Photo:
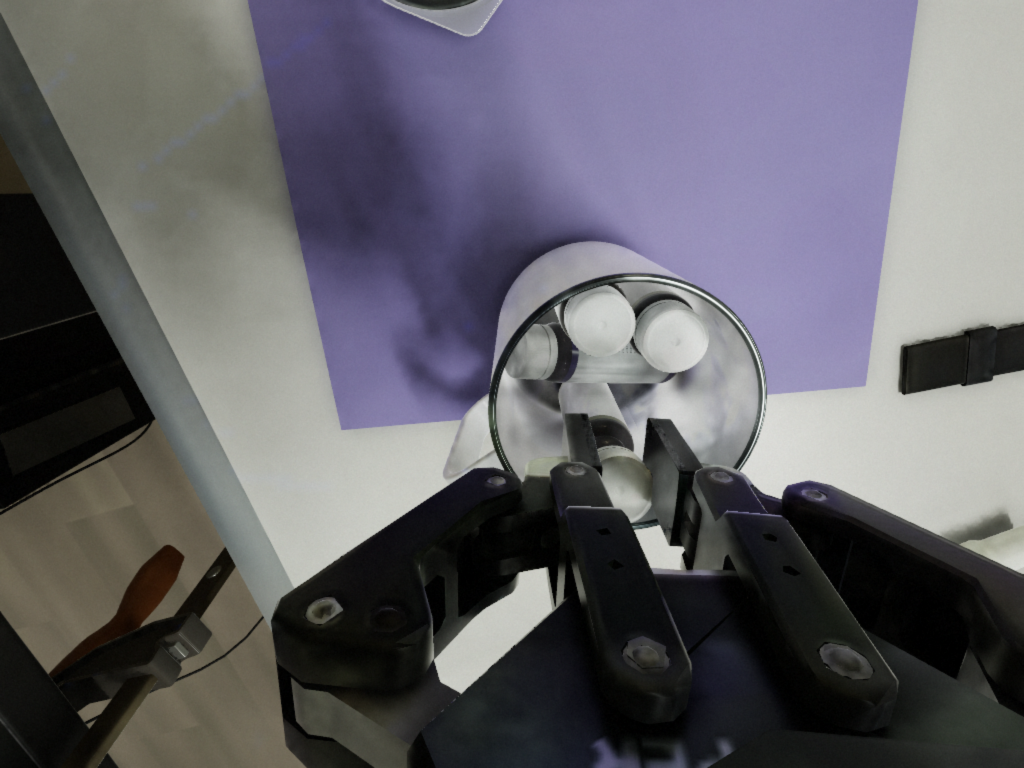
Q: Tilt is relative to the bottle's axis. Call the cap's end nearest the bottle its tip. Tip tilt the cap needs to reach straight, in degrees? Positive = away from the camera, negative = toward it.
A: -14°
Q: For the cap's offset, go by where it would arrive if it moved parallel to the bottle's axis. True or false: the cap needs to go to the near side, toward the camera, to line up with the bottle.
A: False
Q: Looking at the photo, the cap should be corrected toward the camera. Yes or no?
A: No
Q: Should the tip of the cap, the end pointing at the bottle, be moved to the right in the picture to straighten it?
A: Yes
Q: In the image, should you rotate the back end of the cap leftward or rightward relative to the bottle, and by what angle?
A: Leftward, 4°
